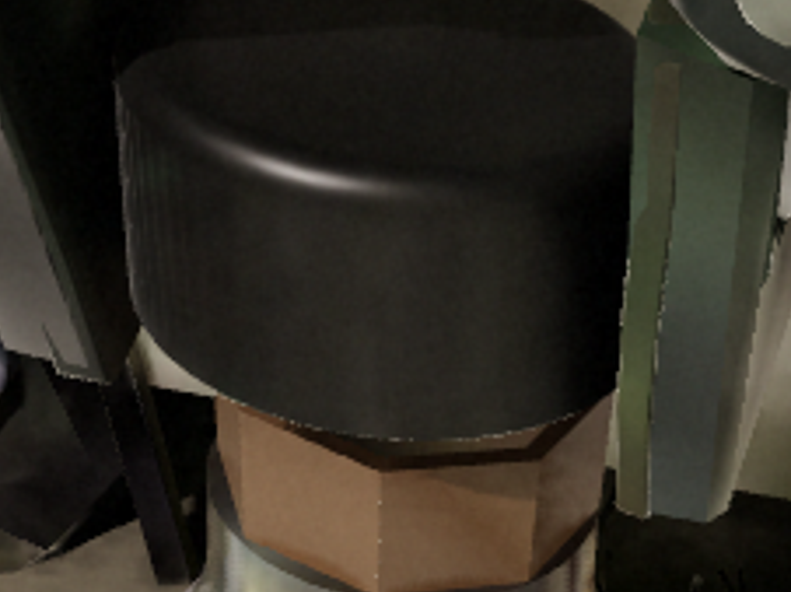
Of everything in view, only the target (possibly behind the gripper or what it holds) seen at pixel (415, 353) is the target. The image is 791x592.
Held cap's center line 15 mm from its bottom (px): (403, 56)
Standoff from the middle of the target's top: 5.6 mm
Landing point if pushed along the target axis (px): (398, 373)

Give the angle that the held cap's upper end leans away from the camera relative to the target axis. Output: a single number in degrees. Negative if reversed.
1

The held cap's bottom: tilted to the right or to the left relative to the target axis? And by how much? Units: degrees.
Right, 1°

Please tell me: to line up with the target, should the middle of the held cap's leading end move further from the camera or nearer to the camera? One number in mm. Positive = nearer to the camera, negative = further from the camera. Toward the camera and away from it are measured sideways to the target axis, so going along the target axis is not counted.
-2.4
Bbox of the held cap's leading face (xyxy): [131, 169, 653, 445]

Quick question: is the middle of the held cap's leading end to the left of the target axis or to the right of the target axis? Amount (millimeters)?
Left, 1.0 mm

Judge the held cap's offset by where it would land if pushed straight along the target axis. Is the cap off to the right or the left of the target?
It's off to the left.
